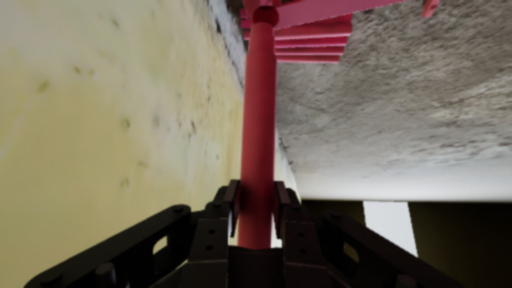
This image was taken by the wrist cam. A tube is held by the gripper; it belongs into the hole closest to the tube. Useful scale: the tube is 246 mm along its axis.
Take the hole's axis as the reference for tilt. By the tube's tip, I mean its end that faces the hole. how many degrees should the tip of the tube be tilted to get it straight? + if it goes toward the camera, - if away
-13.1°
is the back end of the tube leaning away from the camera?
yes
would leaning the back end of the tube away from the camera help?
no
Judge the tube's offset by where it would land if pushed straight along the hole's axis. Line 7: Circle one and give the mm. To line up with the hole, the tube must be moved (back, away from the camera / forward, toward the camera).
Forward, toward the camera, 5 mm
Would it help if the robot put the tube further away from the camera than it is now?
No
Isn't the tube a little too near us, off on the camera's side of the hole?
No
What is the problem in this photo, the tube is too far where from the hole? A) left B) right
A
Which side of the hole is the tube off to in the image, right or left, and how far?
Left, 2 mm
